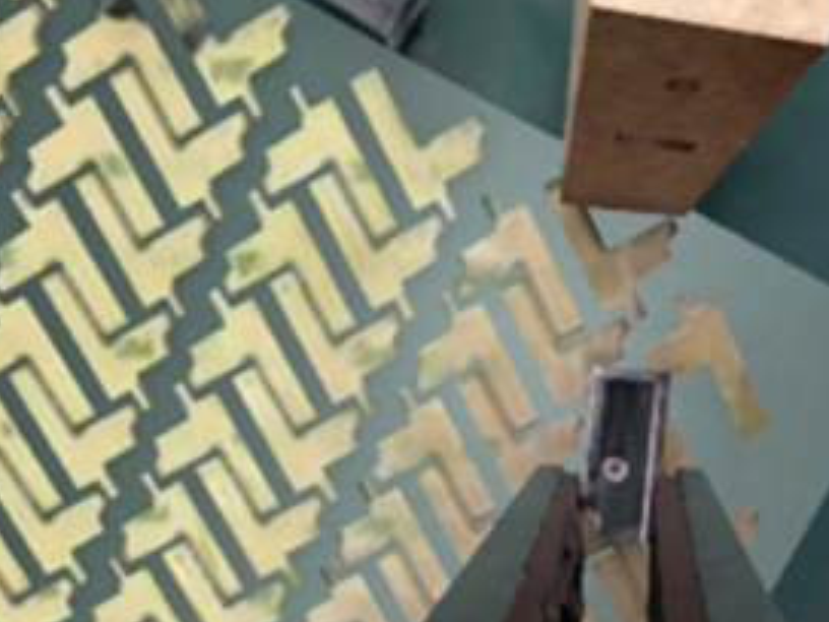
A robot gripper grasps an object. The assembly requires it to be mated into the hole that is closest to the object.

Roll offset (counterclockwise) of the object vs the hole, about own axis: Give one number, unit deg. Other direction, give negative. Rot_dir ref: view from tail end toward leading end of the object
-14
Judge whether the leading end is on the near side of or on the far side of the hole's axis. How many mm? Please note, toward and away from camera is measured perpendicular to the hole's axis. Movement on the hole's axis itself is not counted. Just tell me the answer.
near side, 3.1 mm
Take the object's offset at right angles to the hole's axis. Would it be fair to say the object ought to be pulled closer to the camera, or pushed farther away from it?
pushed
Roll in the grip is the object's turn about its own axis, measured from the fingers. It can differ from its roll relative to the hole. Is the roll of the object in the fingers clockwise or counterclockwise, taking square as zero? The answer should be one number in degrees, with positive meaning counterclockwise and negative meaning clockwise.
-22
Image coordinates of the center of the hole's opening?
[655, 142]
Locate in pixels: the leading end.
[632, 368]
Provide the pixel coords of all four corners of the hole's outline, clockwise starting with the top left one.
[616, 131], [699, 143], [692, 153], [613, 141]
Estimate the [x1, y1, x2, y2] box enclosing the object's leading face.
[593, 364, 671, 373]
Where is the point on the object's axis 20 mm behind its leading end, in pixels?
[618, 534]
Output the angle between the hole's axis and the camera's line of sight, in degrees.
72°
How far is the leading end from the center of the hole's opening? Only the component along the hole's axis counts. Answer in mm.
26.0 mm
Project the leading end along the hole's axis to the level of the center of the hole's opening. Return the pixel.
[656, 133]
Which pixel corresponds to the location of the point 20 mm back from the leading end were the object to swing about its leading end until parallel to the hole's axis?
[616, 534]
